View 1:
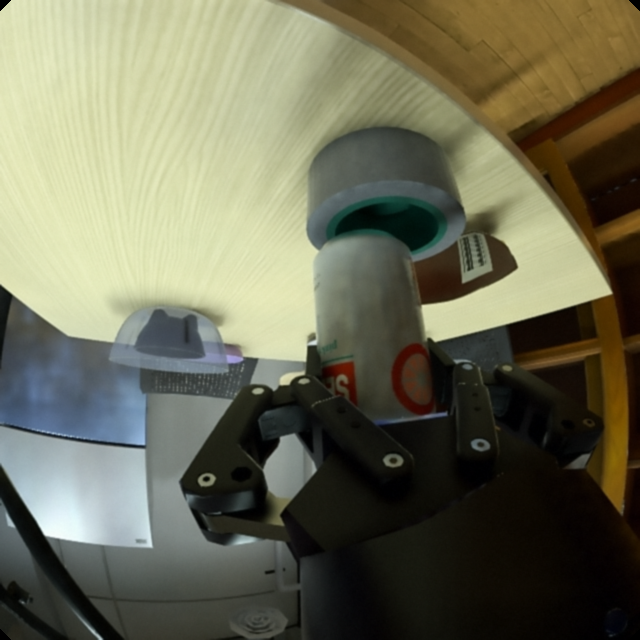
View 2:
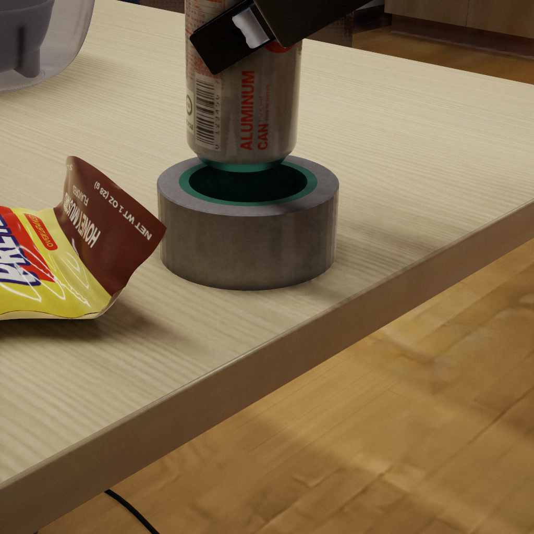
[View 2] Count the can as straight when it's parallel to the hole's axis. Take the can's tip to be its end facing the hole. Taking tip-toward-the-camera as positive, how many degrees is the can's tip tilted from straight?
-4 degrees

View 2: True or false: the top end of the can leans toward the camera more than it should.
True

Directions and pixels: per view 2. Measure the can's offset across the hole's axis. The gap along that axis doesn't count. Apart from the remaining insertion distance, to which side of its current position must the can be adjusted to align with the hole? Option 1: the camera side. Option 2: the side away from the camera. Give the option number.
1

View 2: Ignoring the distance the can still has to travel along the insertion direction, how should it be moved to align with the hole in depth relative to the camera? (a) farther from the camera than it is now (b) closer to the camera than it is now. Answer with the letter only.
b

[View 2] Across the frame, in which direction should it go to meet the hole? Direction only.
right

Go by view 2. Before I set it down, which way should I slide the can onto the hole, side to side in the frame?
Right
